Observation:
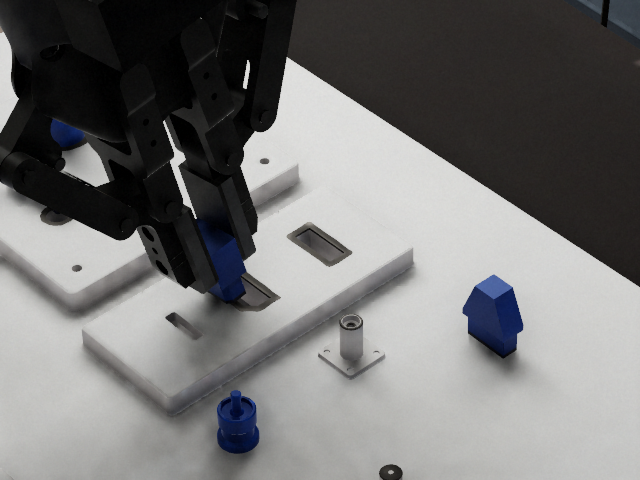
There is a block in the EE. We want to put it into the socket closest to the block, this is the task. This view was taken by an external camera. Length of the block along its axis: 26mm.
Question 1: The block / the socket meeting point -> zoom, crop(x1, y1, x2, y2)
crop(140, 180, 290, 330)
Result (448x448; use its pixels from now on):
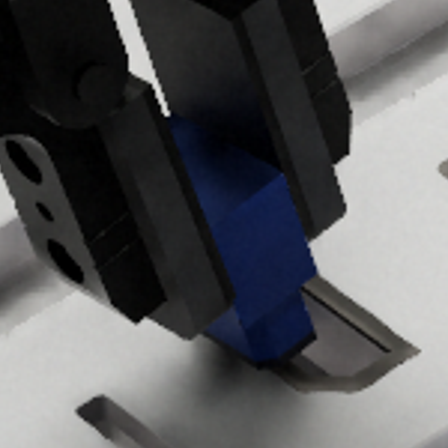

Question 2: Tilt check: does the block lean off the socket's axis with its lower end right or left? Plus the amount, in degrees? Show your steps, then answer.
Lower end at (251, 331)
20 mm back along its center line: (205, 208)
If it were straight, that would be at (244, 205)
The difference has a component of 38.7 px left
At about 8.48 px/mm, that's 38.7 / 8.48 = 4.6 mm
Its rear end leans asin(4.6 / 20) = 13° that way, so its lower end points right
=> 13° right

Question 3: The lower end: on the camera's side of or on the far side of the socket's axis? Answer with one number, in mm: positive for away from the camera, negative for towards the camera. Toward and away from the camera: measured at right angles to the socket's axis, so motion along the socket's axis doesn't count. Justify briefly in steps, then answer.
Lower end at (251, 331), socket at (309, 332)
Gap along the axis ≈ 2.8 mm
Pushed straight in, it lands at (252, 348)
Its miss has a component of 12.8 px towards the camera
Scale that way ≈ 5.55 px/mm
Offset = 12.8 / 5.55 = 2.3 mm
=> -2.3
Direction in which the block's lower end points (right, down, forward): [0.25, 0.74, 0.63]
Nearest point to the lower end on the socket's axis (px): (308, 315)
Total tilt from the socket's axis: 13°
